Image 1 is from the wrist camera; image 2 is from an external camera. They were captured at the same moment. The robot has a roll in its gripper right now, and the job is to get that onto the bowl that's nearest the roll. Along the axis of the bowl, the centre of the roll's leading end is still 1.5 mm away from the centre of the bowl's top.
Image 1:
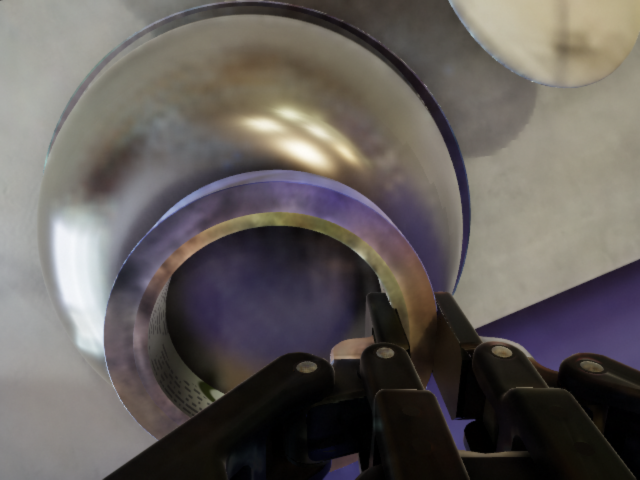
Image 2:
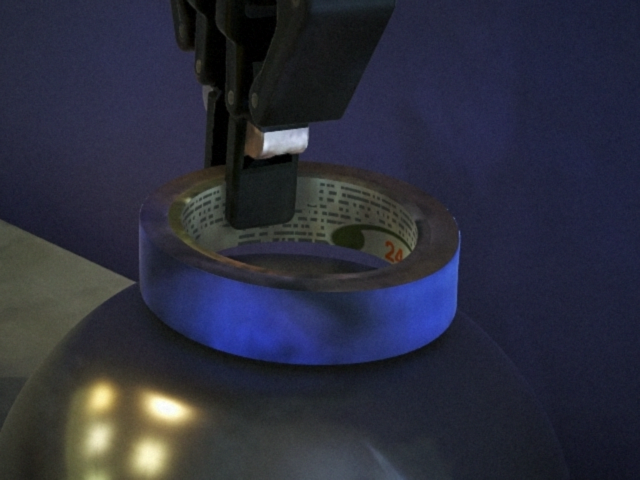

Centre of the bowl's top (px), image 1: (239,292)
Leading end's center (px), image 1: (275,312)
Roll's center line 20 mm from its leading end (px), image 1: (271,340)
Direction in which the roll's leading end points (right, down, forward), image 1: [-0.02, -0.28, 0.96]
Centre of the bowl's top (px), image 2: (293,314)
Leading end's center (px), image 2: (299,290)
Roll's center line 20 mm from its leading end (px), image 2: (303,230)
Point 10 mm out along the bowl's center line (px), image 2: (294,284)
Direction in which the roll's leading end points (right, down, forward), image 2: [-0.06, 0.91, 0.41]
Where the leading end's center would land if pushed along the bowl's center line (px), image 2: (299,295)
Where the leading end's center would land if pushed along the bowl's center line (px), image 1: (275,311)
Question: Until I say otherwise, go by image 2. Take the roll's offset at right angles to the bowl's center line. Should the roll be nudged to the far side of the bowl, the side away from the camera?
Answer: No
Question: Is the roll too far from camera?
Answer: Yes
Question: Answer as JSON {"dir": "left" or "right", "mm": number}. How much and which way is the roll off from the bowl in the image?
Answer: {"dir": "right", "mm": 1.5}
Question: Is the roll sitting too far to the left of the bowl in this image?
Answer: No
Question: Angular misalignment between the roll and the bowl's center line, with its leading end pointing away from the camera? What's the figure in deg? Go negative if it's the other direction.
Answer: 0
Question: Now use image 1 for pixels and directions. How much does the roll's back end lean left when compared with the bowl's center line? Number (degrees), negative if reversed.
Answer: 0
